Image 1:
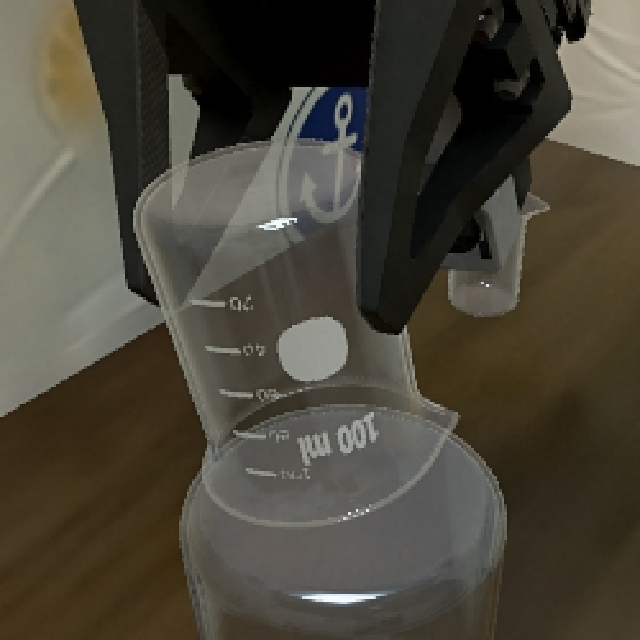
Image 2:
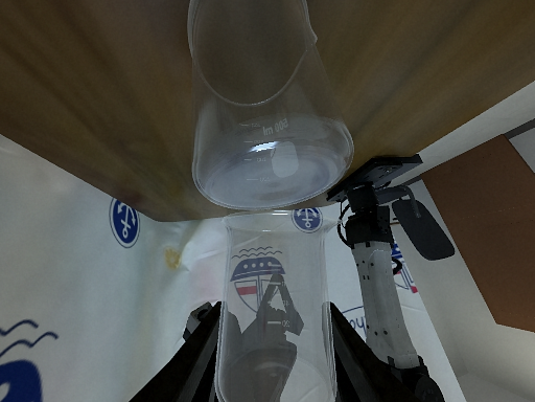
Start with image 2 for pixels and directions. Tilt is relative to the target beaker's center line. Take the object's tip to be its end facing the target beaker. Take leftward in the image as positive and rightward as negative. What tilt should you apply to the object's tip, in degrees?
10°
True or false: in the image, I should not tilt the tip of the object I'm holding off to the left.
False
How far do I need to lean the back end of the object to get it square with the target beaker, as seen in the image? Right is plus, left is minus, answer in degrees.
10°
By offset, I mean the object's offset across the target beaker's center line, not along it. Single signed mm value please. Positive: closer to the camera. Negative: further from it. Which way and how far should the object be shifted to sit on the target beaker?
4.2
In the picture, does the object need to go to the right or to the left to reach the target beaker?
It needs to go to the right.
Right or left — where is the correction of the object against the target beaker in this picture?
Right
